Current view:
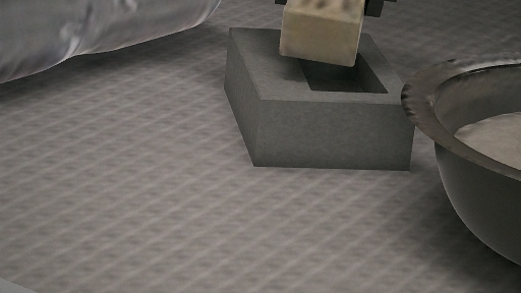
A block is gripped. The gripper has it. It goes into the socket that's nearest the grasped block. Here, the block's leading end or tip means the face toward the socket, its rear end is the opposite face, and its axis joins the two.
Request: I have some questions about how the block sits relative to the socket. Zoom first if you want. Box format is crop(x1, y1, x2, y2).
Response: crop(210, 0, 460, 250)
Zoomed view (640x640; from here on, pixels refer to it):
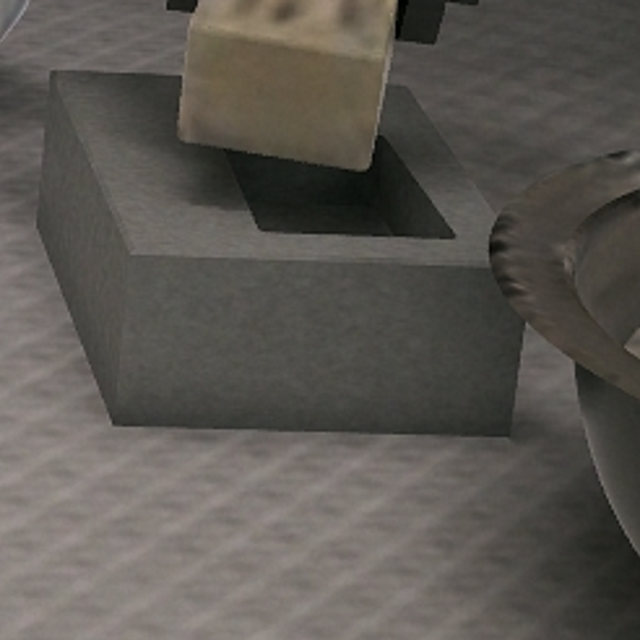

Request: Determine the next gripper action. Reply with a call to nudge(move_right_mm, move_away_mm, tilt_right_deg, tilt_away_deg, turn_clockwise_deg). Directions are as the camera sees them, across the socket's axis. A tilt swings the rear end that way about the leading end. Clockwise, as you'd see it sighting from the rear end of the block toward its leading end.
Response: nudge(6.1, -4.1, -1, 13, -17)

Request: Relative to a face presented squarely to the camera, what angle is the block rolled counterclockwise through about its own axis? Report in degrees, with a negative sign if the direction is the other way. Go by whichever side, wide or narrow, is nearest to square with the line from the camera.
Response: -4
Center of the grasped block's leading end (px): [293, 79]
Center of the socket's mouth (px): [327, 181]
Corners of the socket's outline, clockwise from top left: [204, 127], [389, 134], [458, 239], [260, 232]
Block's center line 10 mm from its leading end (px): [302, 15]
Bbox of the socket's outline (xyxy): [204, 127, 458, 239]
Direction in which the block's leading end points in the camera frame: [-0.09, 0.82, 0.57]
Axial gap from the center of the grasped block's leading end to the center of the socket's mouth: 12.5 mm
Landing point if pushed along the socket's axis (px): [283, 167]
